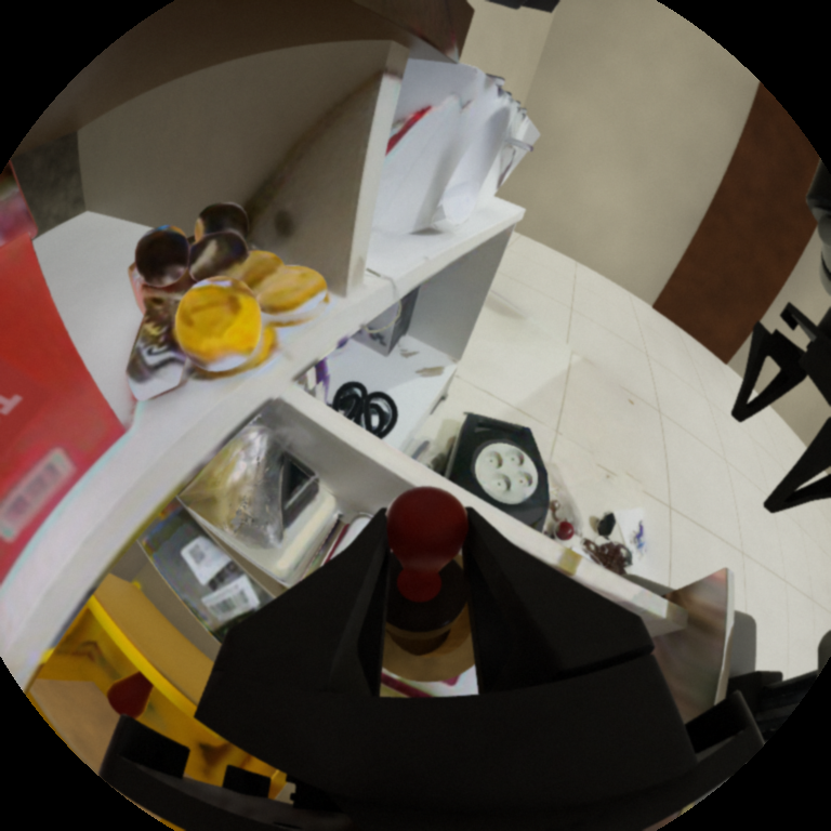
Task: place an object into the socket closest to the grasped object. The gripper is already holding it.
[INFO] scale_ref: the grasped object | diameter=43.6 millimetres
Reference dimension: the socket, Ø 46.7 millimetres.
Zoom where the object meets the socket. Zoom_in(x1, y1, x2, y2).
zoom_in(320, 460, 600, 740)
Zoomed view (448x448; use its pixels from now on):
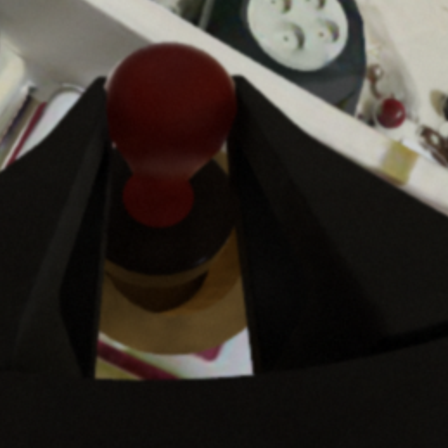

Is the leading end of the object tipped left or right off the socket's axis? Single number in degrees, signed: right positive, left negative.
9

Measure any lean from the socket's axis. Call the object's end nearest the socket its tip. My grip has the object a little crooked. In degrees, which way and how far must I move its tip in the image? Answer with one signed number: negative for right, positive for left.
9°

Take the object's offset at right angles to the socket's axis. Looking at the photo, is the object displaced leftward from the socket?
Yes

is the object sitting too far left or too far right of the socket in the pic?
too far left

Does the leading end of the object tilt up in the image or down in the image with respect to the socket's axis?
Down

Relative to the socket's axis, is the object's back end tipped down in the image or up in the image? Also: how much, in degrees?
Up, 14°

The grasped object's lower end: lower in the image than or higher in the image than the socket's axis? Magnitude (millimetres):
Higher, 6 mm

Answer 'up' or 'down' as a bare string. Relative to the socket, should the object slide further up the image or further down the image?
down

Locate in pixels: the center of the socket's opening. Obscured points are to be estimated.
[175, 243]

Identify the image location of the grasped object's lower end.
[155, 220]

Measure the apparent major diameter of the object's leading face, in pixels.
150 px

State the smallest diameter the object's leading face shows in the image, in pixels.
130 px

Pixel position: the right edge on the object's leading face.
[229, 216]

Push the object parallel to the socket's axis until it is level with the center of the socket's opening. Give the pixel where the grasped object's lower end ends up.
[148, 224]

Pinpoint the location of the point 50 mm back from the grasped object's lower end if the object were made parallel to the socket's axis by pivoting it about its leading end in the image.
[206, 184]
